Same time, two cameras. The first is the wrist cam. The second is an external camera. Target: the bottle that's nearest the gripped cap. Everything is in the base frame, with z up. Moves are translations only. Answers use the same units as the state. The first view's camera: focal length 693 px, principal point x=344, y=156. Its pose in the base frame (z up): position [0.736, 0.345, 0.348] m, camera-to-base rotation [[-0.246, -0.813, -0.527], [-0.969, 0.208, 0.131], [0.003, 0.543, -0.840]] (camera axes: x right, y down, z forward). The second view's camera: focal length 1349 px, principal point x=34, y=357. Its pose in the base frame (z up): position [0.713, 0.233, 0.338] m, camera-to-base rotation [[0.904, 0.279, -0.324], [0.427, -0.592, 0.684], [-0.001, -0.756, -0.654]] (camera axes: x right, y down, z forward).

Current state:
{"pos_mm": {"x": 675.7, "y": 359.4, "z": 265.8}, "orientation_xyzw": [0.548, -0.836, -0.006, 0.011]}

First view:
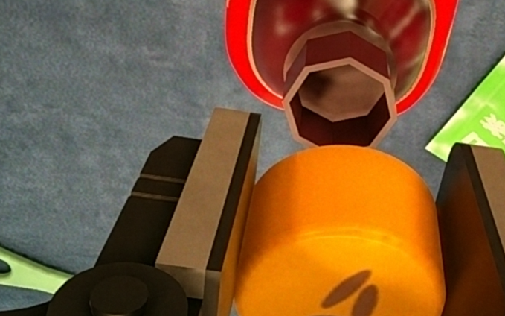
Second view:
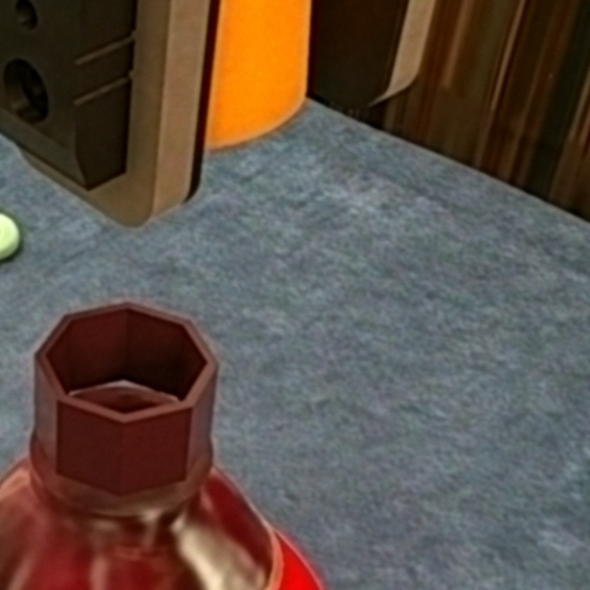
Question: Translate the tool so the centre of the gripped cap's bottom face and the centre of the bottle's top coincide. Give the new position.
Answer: {"x": 671.8, "y": 360.6, "z": 222.8}
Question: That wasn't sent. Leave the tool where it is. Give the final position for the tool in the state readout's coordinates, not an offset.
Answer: {"x": 675.7, "y": 359.4, "z": 265.8}
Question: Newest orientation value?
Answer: [0.548, -0.836, -0.006, 0.011]
